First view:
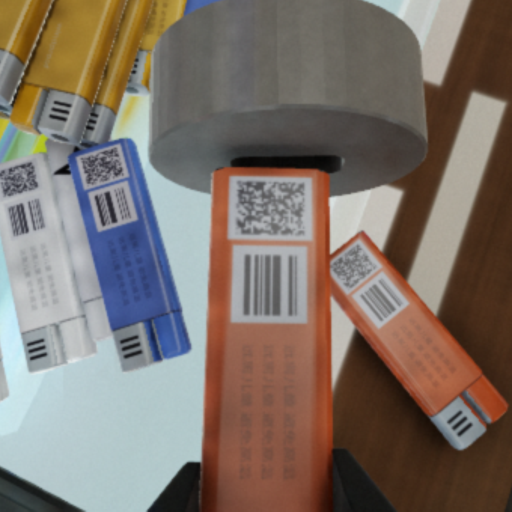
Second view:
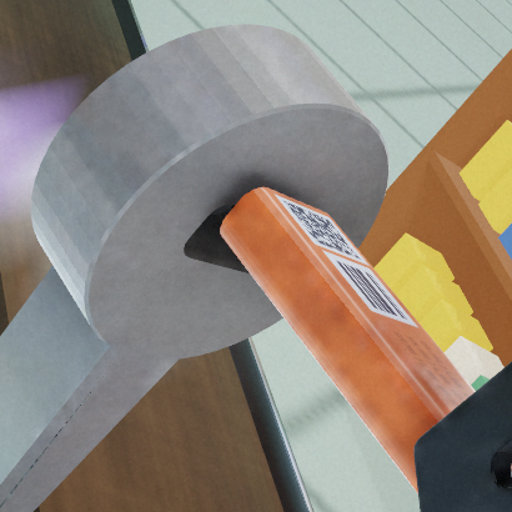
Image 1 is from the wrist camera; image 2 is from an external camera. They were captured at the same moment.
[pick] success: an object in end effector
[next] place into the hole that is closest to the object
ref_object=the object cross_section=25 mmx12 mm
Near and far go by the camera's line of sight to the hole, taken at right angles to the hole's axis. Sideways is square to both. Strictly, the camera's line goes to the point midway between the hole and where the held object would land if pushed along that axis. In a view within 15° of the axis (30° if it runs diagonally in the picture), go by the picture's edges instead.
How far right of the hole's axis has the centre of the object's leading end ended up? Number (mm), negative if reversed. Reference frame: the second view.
6.4
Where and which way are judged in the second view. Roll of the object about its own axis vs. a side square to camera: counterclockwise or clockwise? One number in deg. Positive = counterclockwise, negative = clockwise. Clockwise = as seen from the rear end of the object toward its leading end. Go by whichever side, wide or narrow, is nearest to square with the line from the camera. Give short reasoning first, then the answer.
Across its leading end, its midline runs from (254, 247) to (296, 198)
Square to the camera, that would run from (248, 244) to (301, 202)
So it's rolled about 18° counterclockwise
=> 18
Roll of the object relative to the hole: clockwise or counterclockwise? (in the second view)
Clockwise
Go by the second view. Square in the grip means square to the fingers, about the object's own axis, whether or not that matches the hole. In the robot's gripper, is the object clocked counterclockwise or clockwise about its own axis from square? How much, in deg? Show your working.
Across its leading end, its midline runs from (254, 247) to (296, 198)
Square in the fingers, that would run from (254, 248) to (295, 198)
So it's rolled about 2° clockwise
=> Clockwise, 2°
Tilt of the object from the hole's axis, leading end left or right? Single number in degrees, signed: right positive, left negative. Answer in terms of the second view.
-2
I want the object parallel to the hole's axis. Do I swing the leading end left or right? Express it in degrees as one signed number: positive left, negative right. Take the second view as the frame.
-2
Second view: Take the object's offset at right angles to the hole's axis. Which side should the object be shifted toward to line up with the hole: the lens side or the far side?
the far side
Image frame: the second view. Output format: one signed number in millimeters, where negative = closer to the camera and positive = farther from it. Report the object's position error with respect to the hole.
-6.9
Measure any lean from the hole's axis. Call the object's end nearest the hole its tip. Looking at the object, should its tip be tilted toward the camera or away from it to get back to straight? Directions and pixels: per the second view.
toward
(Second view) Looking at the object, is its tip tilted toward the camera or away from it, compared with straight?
away
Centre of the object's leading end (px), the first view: (270, 177)
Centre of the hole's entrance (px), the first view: (287, 165)
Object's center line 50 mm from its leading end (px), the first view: (267, 417)
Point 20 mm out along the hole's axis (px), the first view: (288, 249)
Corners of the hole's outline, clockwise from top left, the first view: (228, 157), (346, 155), (339, 173), (233, 175)
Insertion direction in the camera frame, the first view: [-0.01, -0.98, 0.19]
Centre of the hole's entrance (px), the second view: (244, 240)
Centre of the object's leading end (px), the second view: (275, 223)
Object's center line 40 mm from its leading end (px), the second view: (398, 378)
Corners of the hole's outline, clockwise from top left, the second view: (221, 200), (309, 228), (265, 277), (175, 254)
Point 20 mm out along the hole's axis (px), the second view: (299, 317)
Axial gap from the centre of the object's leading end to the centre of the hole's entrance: 5.4 mm
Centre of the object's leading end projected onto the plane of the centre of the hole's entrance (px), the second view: (260, 203)
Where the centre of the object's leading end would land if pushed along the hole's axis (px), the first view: (270, 153)
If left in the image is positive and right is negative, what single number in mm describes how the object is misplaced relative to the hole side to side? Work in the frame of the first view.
+3.8 mm
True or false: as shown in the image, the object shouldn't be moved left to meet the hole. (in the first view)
True
